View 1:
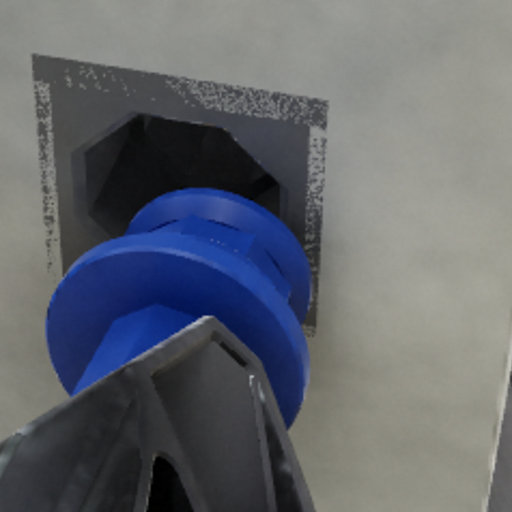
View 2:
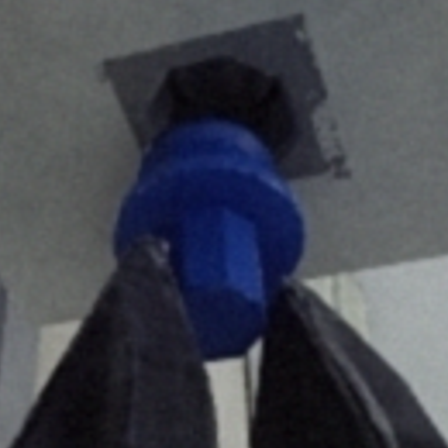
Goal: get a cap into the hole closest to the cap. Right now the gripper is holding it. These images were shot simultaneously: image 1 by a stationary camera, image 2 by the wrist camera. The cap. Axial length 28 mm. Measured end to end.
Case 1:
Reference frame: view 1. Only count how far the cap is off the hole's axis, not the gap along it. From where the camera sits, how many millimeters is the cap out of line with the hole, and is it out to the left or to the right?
5.6 mm, to the right
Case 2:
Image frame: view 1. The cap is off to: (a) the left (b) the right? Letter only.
b
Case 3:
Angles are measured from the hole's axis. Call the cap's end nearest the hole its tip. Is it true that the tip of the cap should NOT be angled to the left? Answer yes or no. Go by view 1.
no
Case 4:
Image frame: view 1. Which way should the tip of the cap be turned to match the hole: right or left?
Left
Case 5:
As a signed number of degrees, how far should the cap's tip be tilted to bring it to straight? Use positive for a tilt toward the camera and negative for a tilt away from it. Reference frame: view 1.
+5°
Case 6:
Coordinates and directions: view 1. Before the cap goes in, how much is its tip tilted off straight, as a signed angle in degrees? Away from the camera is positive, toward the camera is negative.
+5°
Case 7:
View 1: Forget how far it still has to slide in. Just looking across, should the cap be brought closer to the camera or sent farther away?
closer
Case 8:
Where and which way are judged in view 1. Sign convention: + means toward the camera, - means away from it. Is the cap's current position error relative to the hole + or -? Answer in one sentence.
The error is -.
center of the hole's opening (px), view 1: (178, 206)
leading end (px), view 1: (222, 259)
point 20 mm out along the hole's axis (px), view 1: (112, 354)
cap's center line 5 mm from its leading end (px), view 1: (206, 290)
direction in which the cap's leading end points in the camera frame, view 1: [0.30, -0.47, 0.83]
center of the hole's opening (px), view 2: (218, 122)
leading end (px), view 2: (205, 166)
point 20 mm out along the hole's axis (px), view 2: (210, 227)
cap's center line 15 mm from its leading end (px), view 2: (209, 242)
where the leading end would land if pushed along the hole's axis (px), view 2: (206, 154)
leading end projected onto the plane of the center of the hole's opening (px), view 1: (229, 242)
